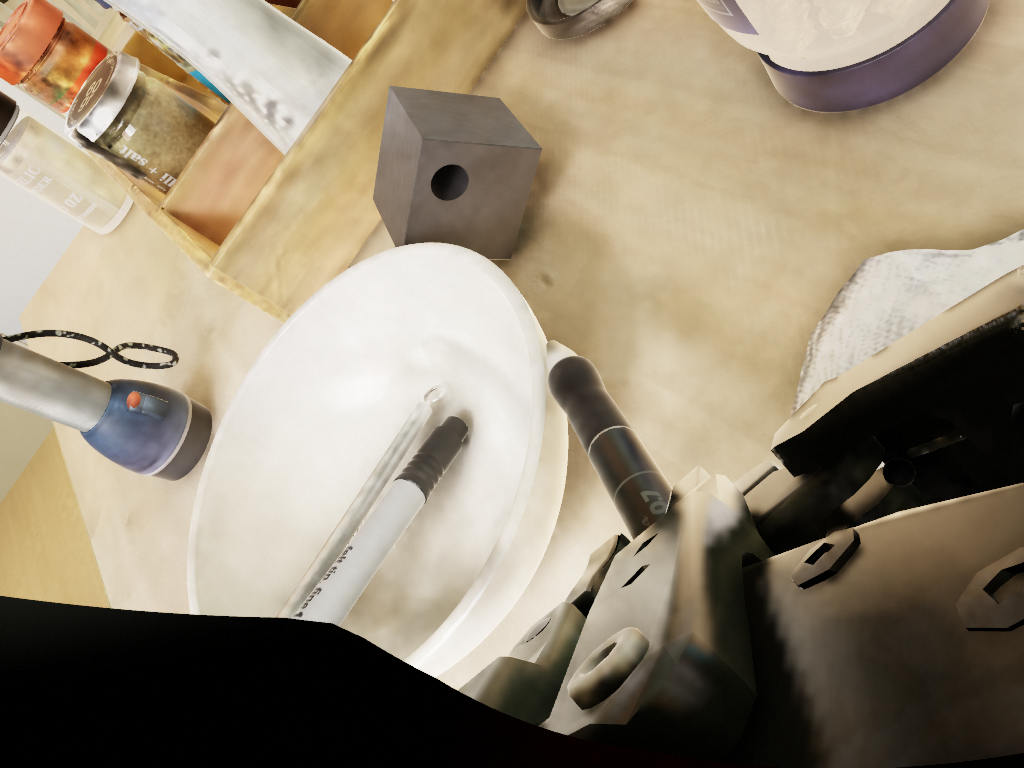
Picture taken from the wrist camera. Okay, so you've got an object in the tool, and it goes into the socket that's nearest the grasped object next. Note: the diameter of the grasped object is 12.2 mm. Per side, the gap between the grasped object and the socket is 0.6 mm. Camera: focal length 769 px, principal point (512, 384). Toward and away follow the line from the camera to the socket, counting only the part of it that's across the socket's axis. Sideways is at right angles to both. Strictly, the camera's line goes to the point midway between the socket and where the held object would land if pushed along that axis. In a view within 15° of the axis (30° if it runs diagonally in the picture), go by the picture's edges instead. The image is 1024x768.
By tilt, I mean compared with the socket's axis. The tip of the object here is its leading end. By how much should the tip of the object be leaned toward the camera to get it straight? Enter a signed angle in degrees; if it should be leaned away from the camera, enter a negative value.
13°

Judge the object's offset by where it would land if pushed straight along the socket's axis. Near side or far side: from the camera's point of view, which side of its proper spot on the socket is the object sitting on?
Near side

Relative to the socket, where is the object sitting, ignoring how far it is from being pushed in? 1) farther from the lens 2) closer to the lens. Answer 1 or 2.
2

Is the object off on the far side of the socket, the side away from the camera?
No
